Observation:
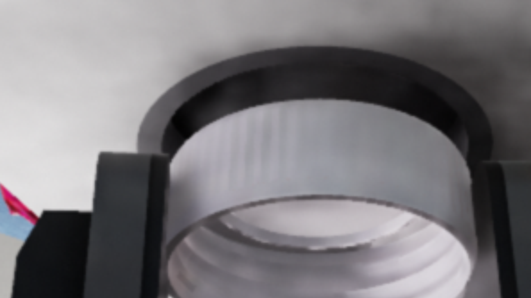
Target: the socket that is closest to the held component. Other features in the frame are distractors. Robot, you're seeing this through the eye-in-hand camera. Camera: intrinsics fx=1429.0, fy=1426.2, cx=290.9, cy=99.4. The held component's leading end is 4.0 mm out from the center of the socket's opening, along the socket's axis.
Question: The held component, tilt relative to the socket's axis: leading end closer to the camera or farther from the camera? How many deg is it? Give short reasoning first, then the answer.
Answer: If it were straight, the held component would be seen about 58° from end-on
It's seen about 59° from end-on
Its tail end leans 59 - 58 = 1° farther from the camera, so its leading end points closer to the camera
Final answer: Closer, 1°
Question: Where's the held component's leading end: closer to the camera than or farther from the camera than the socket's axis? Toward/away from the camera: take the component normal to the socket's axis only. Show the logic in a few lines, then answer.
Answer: Leading end at [317, 177], socket at [314, 153]
Gap along the axis ≈ 4.0 mm
Pushed straight in, it lands at [317, 145]
Its miss has a component of 7.8 px closer to the camera
Scale that way ≈ 5.1 px/mm
Offset = 7.8 / 5.1 = 1.5 mm
Final answer: Closer
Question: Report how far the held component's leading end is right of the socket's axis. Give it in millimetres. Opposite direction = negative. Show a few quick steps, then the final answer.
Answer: Leading end at [317, 177], socket at [314, 153]
Gap along the axis ≈ 4.0 mm
Pushed straight in, it lands at [317, 145]
Its miss has a component of 2.6 px right
Scale that way ≈ 9.32 px/mm
Offset = 2.6 / 9.32 = 0.3 mm
Final answer: 0.3
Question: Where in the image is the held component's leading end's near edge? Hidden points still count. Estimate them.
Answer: [316, 92]
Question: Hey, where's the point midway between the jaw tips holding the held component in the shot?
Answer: [319, 254]
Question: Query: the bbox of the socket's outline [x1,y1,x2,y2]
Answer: [161, 62, 467, 229]
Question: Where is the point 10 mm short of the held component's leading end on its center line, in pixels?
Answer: [318, 262]
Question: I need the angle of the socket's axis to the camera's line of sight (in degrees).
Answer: 57°
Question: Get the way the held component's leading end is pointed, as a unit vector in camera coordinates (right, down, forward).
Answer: [0.00, -0.83, 0.56]
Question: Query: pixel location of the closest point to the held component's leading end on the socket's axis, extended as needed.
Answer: [315, 185]
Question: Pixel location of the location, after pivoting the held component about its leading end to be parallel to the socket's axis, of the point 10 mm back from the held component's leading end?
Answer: [318, 261]
